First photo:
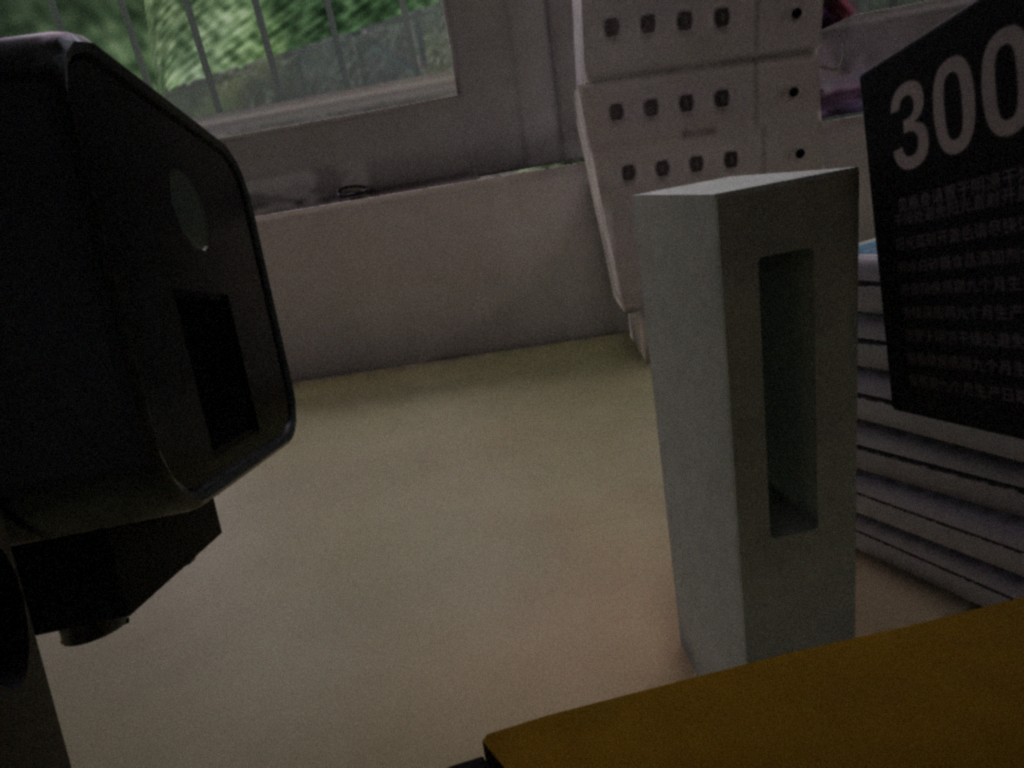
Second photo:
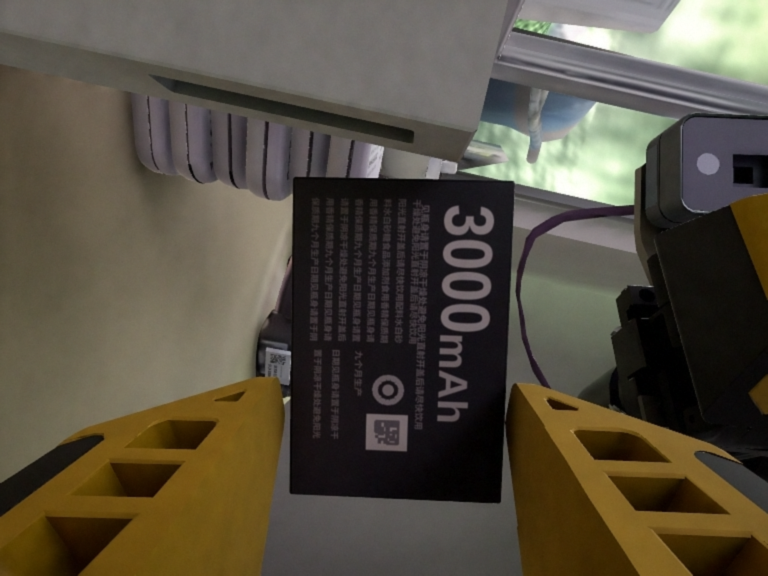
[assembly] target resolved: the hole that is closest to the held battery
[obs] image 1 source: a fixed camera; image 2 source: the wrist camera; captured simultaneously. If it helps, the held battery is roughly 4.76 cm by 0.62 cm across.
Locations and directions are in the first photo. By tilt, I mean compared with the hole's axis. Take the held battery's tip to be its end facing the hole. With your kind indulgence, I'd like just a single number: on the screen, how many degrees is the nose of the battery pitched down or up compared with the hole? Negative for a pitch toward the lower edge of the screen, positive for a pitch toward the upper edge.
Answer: -10°
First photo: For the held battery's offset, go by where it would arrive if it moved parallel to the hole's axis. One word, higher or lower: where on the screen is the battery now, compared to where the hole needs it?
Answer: higher
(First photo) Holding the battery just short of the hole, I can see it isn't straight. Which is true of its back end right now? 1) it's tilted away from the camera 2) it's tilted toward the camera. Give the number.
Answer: 2
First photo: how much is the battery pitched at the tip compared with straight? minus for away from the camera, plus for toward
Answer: -6°
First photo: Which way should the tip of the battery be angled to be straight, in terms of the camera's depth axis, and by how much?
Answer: Toward the camera, 6°
